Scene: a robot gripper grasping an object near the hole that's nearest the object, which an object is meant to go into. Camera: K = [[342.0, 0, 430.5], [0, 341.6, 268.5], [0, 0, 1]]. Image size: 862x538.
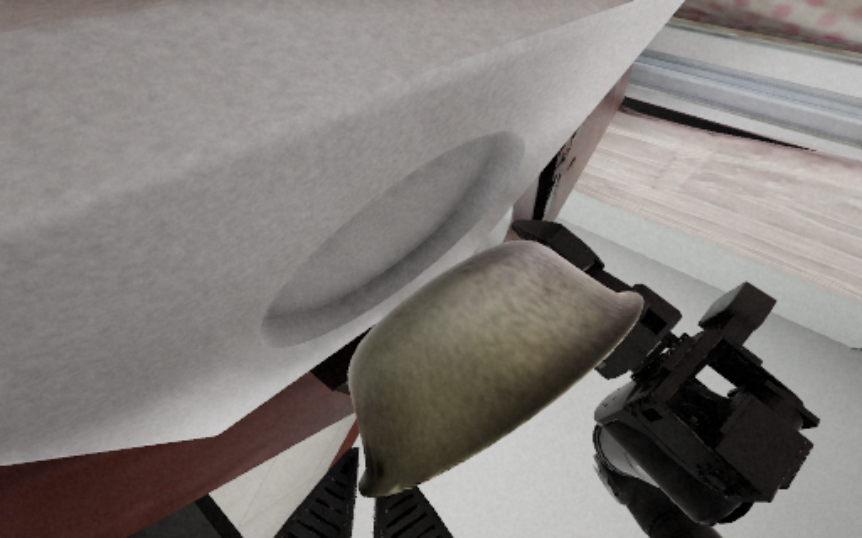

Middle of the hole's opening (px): (406, 253)
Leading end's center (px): (431, 289)
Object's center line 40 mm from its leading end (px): (494, 380)
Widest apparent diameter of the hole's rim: 330 px
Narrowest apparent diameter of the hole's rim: 87 px
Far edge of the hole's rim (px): (421, 273)
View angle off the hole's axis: 76°
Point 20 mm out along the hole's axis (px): (448, 306)
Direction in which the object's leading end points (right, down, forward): [-0.56, -0.81, 0.18]
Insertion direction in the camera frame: [-0.62, -0.77, 0.16]
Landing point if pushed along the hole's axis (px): (416, 270)
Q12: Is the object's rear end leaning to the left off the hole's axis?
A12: Yes
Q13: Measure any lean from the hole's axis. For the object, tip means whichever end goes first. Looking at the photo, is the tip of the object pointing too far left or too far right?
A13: It's pointing too far right.
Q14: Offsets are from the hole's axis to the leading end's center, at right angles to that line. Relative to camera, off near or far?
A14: Far
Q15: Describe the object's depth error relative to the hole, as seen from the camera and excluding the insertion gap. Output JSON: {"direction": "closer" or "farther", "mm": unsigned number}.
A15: {"direction": "farther", "mm": 32}
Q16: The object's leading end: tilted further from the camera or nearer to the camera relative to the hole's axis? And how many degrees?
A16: Further, 1°
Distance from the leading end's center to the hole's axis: 32 mm
